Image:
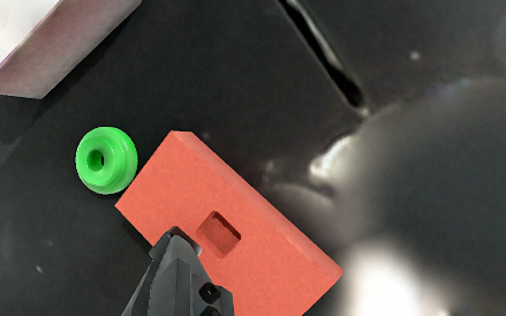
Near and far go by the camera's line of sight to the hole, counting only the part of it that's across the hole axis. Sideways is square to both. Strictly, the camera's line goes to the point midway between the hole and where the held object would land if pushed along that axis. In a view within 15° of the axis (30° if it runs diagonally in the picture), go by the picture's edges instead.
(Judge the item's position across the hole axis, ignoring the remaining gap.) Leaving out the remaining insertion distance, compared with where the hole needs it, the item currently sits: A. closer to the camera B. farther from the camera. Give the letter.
B
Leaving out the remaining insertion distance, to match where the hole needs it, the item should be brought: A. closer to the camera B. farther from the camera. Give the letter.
A
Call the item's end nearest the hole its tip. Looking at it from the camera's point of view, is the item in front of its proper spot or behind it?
behind
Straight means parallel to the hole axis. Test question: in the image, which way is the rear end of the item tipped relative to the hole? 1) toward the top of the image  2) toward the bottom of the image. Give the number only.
2
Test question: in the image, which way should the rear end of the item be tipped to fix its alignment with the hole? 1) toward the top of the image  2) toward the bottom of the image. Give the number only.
1
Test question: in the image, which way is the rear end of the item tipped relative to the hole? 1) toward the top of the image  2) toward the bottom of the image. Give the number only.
2
